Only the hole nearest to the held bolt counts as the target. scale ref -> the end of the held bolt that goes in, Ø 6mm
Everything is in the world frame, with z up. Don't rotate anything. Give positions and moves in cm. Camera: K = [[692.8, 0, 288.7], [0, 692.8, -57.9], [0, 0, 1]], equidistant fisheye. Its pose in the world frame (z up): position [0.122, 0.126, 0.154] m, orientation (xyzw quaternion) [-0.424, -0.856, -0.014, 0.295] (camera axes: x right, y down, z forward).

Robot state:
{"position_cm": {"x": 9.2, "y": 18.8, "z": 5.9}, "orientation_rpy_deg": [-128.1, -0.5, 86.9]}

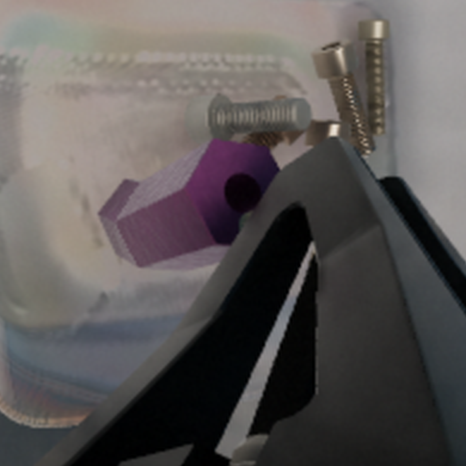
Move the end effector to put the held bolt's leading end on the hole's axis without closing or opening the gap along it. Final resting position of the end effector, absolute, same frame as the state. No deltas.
{"x": 8.5, "y": 18.5, "z": 5.7}
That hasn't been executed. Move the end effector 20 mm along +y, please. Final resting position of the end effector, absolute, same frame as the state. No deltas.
{"x": 9.2, "y": 20.8, "z": 5.9}
